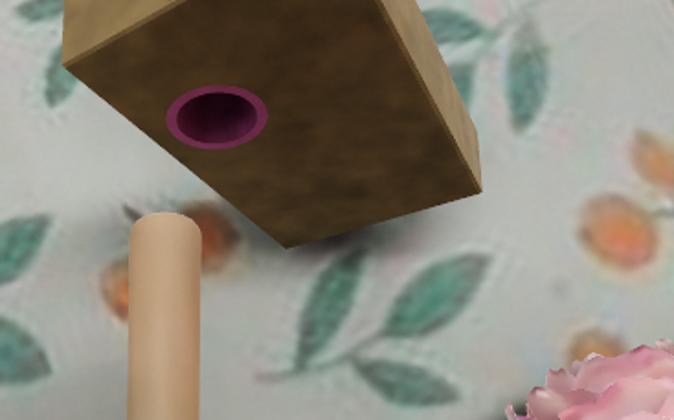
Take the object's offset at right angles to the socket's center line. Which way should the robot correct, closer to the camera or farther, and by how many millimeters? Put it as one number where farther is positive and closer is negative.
+11 mm

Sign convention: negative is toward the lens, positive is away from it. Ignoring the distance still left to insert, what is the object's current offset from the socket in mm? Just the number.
-11

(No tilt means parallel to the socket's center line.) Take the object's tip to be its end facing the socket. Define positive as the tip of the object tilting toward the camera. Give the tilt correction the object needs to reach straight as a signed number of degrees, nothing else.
-7

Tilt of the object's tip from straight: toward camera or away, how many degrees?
Toward, 7°

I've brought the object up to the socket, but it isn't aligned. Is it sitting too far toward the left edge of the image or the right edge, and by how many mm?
The left edge, 12 mm

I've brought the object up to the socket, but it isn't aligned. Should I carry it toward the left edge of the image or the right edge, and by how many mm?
The right edge, 12 mm
